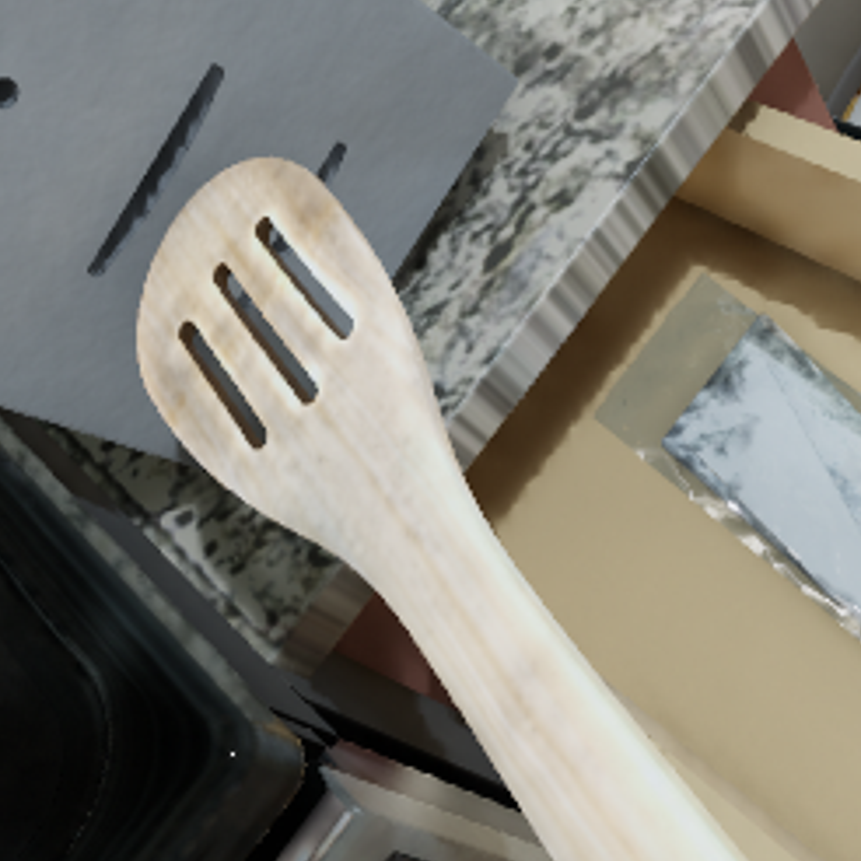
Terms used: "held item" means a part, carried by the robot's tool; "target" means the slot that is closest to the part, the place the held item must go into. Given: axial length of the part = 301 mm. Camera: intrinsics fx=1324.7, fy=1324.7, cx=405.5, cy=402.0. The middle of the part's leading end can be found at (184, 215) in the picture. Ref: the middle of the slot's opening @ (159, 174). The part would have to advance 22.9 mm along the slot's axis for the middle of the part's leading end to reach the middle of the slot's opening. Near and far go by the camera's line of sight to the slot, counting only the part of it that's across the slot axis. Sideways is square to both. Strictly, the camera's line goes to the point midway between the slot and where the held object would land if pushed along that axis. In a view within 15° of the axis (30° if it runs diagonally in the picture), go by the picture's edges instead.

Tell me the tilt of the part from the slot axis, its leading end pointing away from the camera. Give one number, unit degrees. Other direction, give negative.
1
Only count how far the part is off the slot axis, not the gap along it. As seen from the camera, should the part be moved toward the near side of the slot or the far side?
far
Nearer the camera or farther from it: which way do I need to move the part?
Farther from it.
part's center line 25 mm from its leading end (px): (225, 275)
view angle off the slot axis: 35°
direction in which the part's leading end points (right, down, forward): [-0.45, -0.59, 0.67]
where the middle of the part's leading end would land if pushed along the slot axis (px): (139, 175)
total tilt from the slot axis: 8°
